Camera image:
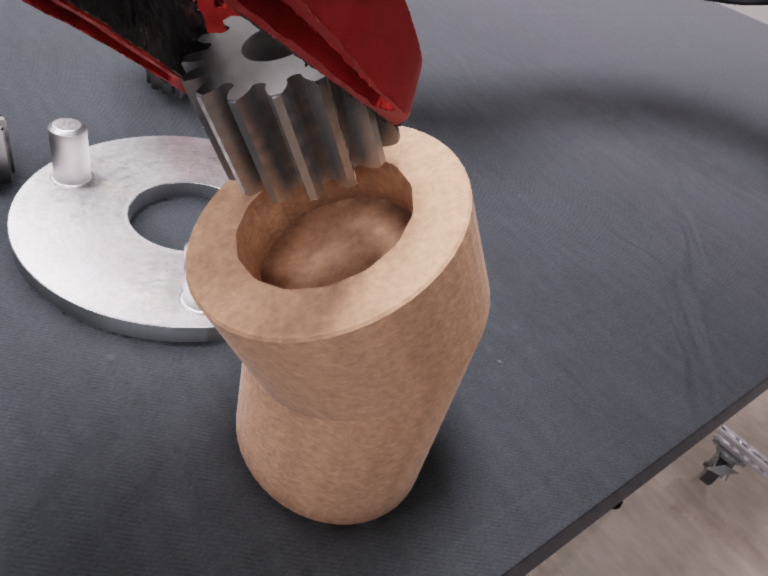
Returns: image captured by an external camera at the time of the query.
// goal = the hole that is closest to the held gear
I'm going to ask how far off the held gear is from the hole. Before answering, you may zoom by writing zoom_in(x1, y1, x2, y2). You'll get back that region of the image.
zoom_in(210, 0, 570, 360)
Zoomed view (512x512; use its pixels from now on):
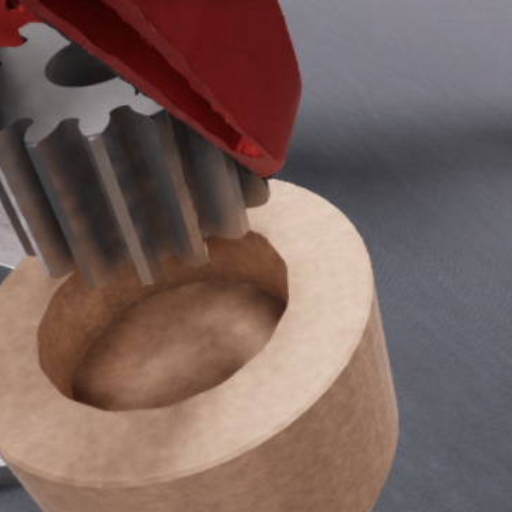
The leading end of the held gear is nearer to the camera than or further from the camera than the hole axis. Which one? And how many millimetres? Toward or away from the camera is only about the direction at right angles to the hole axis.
Further, 11.7 mm
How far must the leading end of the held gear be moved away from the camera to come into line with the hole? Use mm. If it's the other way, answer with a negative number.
-11.7
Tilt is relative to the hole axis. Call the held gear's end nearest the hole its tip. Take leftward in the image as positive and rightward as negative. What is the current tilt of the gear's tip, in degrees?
3°
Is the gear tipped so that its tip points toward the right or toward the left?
Its tip points toward the left.
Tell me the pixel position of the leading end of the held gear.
(146, 203)
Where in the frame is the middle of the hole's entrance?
(160, 307)
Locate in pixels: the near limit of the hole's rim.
(197, 396)
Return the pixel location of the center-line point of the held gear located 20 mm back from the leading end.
(108, 93)
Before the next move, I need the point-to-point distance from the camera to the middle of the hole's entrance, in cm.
14.8 cm
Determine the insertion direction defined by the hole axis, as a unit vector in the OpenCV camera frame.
[0.24, 0.61, 0.75]
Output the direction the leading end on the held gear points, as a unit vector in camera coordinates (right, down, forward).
[0.19, 0.64, 0.74]
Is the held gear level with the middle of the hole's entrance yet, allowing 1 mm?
No
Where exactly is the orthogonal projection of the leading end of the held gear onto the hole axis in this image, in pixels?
(136, 254)
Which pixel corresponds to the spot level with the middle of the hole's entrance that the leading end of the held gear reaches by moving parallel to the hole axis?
(168, 256)
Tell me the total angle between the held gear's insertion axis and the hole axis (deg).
3 deg
